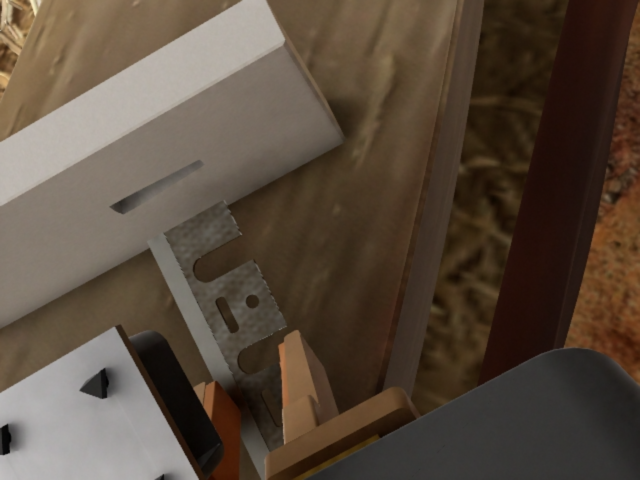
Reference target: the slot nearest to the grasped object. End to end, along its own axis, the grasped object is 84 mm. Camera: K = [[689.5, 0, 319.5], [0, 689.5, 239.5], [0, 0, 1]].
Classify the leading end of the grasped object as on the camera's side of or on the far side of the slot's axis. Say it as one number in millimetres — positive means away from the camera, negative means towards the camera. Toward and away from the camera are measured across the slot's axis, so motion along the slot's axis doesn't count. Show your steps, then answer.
Leading end at x=185, y=221, slot at x=158, y=187
Gap along the axis ≈ 13.9 mm
Pushed straight in, it lands at x=169, y=179
Its miss has a component of 3.1 px towards the camera
Scale that way ≈ 1.77 px/mm
Offset = 3.1 / 1.77 = 1.8 mm
So: -1.8
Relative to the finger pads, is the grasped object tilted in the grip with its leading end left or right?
right
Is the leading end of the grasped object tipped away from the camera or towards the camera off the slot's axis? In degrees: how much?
towards, 13°
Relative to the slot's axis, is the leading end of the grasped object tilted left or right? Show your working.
Leading end at x=185, y=221
50 mm back along its center line: x=266, y=385
If it were straight, that would be at x=250, y=389
The difference has a component of 17.3 px right
At about 3.92 px/mm, that's 17.3 / 3.92 = 4.4 mm
Its rear end leans asin(4.4 / 50) = 5° that way, so its leading end points left
So: left
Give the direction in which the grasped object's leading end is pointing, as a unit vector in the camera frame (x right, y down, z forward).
[-0.46, -0.88, 0.13]
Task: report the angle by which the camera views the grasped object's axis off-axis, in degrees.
76°
